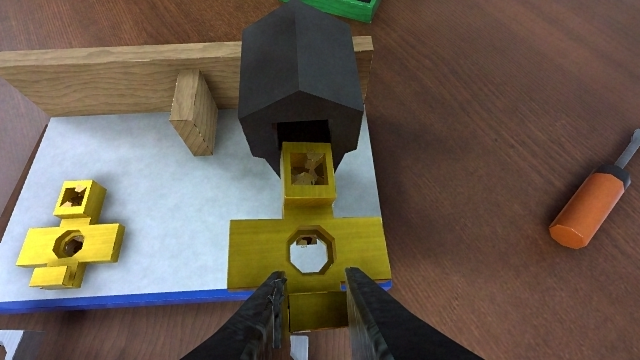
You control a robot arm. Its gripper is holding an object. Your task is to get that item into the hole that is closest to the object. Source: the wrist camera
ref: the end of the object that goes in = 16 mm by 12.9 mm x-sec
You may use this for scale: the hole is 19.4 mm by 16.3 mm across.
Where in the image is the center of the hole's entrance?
[303, 135]
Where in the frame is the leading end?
[304, 152]
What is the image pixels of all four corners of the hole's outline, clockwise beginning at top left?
[271, 122], [332, 119], [331, 147], [277, 150]
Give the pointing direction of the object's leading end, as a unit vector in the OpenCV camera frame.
[-0.08, -0.89, 0.44]
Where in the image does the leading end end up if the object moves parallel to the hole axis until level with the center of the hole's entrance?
[303, 144]
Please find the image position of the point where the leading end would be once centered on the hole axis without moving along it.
[303, 144]
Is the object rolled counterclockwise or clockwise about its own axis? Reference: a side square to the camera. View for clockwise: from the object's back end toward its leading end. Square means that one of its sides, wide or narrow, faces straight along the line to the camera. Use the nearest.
clockwise
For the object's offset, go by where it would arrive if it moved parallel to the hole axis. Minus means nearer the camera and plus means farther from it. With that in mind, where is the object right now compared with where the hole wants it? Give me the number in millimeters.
+5.1 mm
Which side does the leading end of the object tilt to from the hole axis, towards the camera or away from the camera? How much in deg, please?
0°
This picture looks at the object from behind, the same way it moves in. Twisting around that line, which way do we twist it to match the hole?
Counterclockwise.
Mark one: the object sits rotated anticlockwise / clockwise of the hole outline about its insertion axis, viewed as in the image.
clockwise
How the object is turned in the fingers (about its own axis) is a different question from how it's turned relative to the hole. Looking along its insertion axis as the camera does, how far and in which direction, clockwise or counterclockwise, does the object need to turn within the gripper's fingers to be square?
It needs to turn 11° counterclockwise in the fingers.
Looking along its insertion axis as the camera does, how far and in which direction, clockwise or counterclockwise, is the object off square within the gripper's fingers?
It's 11° clockwise off square in the fingers.
